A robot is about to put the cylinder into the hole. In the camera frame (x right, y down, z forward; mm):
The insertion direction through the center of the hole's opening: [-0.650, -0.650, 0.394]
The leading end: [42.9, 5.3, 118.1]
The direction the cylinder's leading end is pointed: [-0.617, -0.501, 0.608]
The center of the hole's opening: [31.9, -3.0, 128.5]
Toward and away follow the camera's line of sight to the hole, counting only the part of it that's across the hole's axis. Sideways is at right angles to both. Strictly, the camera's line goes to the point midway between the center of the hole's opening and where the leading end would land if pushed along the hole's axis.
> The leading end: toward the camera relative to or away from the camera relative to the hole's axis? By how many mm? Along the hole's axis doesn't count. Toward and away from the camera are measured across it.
toward, 3.7 mm
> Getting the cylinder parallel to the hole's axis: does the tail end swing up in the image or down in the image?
down
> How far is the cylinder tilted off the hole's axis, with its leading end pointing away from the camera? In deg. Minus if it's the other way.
13
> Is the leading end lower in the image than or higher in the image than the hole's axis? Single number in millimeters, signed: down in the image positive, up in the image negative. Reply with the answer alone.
-2.8
